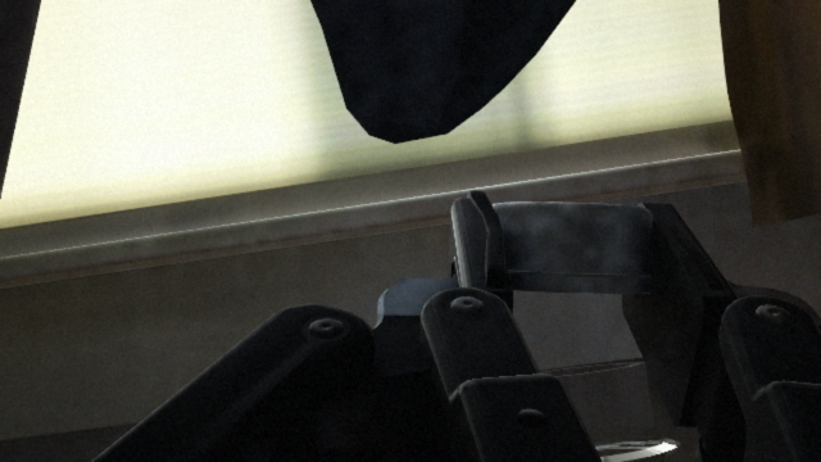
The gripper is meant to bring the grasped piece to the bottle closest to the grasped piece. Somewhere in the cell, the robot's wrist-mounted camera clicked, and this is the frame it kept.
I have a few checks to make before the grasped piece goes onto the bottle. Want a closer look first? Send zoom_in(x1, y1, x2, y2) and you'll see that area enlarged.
zoom_in(390, 180, 670, 460)
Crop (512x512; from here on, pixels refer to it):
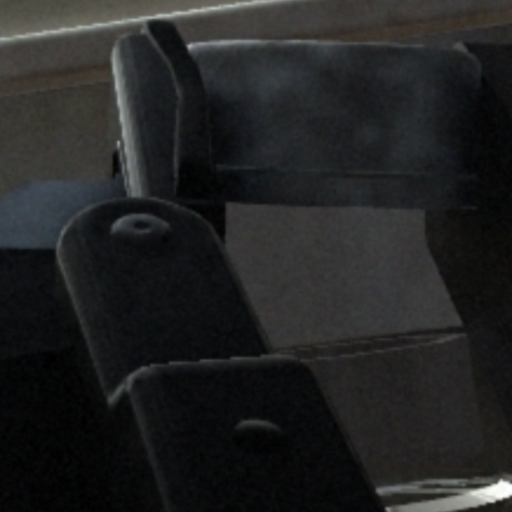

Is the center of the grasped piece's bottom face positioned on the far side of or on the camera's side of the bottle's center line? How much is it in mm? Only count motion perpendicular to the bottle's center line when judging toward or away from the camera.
Hard to tell from this view: somewhere between 1.0 mm to the camera's side and 15.0 mm to the far side. A closer look or another angle would help.

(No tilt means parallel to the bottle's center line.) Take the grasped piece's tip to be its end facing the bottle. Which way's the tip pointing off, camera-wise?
Away from the camera.

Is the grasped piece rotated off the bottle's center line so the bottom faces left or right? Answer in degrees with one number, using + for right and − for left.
-9.7

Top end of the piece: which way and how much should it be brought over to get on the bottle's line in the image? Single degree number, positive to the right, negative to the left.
-9.7°

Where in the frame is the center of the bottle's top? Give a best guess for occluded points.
[336, 349]

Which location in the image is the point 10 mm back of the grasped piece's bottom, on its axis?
[323, 93]

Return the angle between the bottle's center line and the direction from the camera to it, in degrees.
86.8

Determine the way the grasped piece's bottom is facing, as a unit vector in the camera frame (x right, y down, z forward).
[-0.03, 1.00, -0.02]

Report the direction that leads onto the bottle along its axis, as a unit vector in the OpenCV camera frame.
[0.12, 0.99, -0.11]

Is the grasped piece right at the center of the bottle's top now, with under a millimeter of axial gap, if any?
no

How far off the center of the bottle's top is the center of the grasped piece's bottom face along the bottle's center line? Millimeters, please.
13.5 mm

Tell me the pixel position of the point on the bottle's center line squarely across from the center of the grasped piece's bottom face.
[315, 201]

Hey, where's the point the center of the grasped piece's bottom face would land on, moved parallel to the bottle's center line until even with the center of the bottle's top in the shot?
[341, 347]

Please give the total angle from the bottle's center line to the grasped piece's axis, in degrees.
10.4
